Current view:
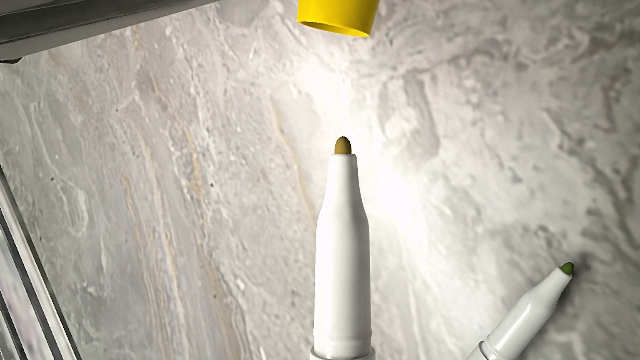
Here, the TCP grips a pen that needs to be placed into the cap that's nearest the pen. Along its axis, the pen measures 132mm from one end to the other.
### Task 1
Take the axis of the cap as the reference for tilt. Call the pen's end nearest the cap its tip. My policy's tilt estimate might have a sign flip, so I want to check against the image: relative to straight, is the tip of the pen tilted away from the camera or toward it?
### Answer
The tip is tilted away from the camera.
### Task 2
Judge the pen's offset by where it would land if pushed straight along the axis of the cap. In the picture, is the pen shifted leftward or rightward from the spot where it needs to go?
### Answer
It's shifted rightward.
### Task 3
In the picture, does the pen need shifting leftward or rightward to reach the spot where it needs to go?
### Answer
It needs shifting leftward.
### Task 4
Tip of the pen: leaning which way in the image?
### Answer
Left
